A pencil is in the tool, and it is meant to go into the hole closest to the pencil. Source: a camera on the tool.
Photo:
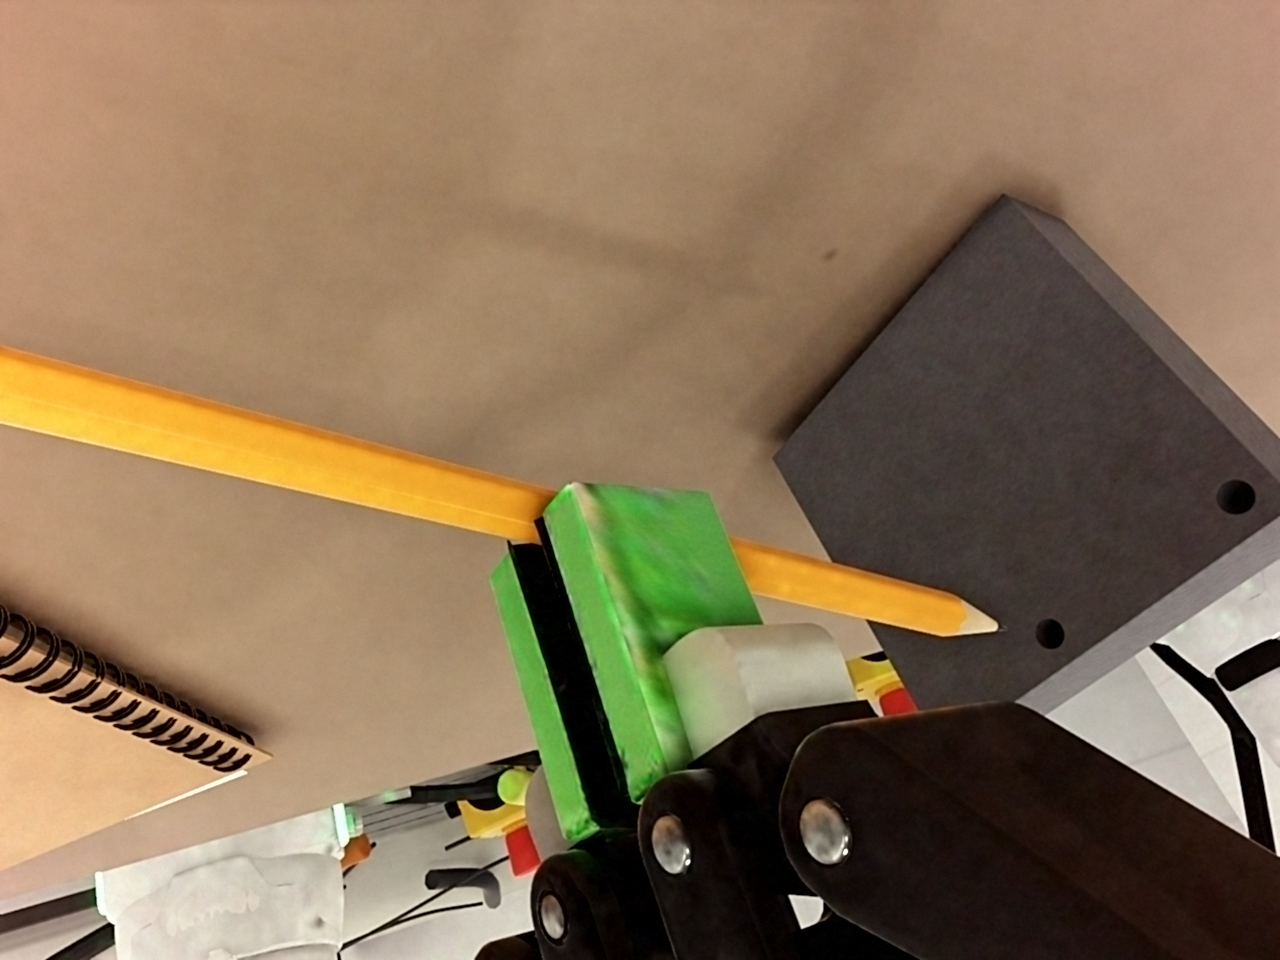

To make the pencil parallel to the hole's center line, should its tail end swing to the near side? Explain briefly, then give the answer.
Leading end at (1008, 629)
50 mm back along its center line: (797, 578)
If it were straight, that would be at (819, 640)
The difference has a component of 21.7 px to the far side
At about 5.0 px/mm, that's 21.7 / 5.0 = 4.3 mm
Its tail end leans asin(4.3 / 50) = 5° that way, so its leading end points to the near side
Answer: yes
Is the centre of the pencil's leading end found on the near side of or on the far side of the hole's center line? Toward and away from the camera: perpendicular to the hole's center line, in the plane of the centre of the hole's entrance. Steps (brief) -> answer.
Leading end at (1008, 629), hole at (1049, 633)
Gap along the axis ≈ 21.1 mm
Pushed straight in, it lands at (1068, 626)
Its miss has a component of 19.9 px to the near side
Scale that way ≈ 4.91 px/mm
Offset = 19.9 / 4.91 = 4.1 mm
Answer: near side
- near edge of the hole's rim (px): (1064, 633)
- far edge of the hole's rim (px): (1035, 634)
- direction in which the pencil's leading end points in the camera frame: [0.84, 0.24, 0.49]
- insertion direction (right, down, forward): [0.79, 0.06, 0.61]
